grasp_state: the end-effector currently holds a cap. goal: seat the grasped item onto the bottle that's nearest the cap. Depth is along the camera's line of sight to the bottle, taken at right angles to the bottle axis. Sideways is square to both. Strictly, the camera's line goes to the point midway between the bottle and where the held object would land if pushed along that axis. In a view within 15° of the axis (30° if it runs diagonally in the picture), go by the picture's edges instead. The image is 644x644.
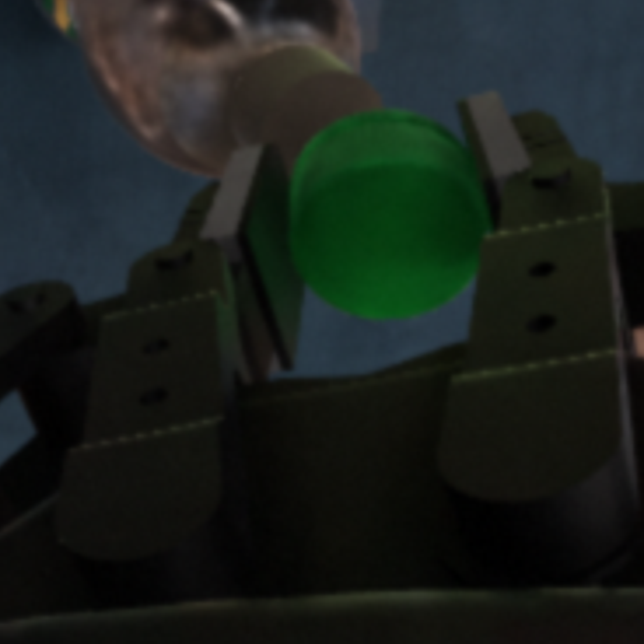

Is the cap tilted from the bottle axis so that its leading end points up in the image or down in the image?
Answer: Up
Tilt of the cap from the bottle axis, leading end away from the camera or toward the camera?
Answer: Away
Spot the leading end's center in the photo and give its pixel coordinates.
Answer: [384, 189]
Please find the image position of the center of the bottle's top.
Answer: [324, 135]
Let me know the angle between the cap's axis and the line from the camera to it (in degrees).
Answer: 30 degrees
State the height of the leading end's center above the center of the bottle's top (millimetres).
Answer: 23.0 mm
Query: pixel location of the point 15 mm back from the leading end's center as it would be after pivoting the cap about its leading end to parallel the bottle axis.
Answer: [432, 230]
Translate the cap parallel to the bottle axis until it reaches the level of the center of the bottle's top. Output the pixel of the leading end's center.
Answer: [322, 136]
